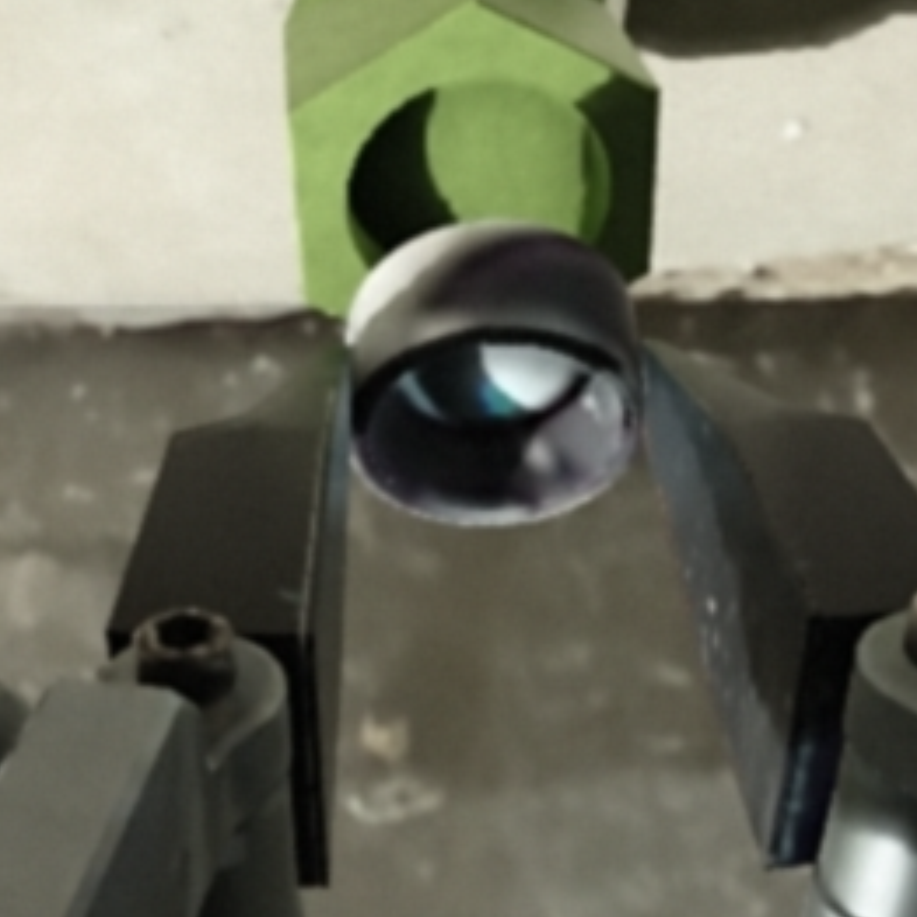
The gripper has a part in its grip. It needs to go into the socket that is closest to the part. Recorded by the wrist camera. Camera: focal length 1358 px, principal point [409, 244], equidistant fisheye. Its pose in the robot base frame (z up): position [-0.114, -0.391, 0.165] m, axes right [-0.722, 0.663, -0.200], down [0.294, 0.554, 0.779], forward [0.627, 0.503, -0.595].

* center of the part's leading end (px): [491, 322]
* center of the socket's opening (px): [479, 200]
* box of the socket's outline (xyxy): [345, 77, 610, 313]
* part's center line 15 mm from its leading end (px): [499, 432]
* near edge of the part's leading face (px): [456, 219]
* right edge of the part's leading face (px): [631, 296]
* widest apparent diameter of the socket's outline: 268 px
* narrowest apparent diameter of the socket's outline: 232 px
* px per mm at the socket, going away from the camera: 7.7
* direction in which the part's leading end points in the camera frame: [-0.01, -0.67, 0.74]
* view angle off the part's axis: 45 degrees
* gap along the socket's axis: 18 mm
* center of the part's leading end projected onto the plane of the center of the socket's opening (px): [468, 239]

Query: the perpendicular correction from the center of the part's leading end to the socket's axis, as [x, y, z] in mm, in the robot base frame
[-3.7, -3.0, -2.3]

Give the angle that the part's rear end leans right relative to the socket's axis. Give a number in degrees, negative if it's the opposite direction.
-8

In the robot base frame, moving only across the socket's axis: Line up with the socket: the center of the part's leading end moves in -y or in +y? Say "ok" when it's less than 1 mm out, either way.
-y

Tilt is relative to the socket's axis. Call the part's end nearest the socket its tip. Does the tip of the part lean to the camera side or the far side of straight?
It leans to the camera side, by 10°.

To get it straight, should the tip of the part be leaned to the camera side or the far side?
Lean it 10° to the far side.

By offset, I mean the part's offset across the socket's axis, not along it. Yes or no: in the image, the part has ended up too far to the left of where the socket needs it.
Yes

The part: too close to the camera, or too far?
Too far

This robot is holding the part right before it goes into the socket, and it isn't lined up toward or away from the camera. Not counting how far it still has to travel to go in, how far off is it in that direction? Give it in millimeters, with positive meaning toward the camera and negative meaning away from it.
-5 mm

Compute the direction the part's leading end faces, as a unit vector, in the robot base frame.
[0.28, 0.00, -0.96]

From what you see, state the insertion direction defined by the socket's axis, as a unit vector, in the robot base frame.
[0.46, 0.09, -0.88]
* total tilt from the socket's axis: 13 degrees
